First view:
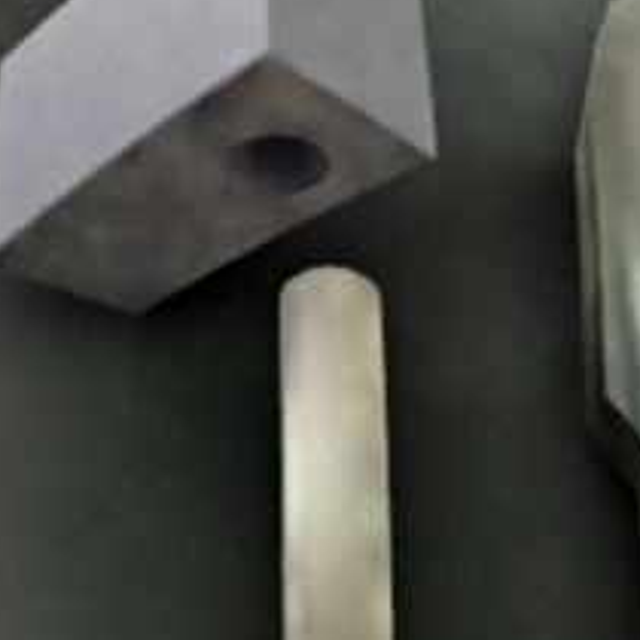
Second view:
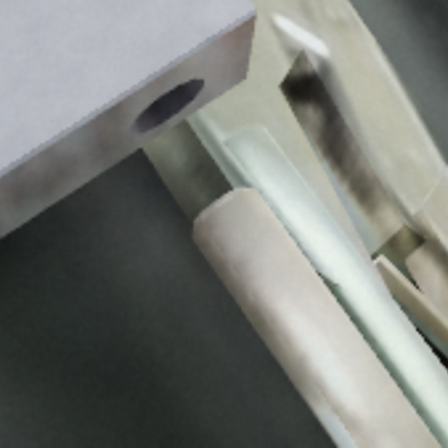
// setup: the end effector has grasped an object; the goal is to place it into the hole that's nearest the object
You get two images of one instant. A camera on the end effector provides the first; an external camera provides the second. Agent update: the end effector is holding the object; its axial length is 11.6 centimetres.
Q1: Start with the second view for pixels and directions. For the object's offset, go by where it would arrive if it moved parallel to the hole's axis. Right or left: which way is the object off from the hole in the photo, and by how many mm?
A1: Left, 2.0 mm
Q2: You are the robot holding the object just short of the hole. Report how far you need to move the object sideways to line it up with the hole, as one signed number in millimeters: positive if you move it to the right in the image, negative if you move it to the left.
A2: +2.0 mm
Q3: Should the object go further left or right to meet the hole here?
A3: right
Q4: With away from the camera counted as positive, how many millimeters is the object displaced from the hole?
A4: 7.5 mm
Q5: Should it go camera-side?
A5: Yes.
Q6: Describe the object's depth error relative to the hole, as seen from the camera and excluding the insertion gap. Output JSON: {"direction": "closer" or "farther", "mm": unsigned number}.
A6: {"direction": "farther", "mm": 7.5}
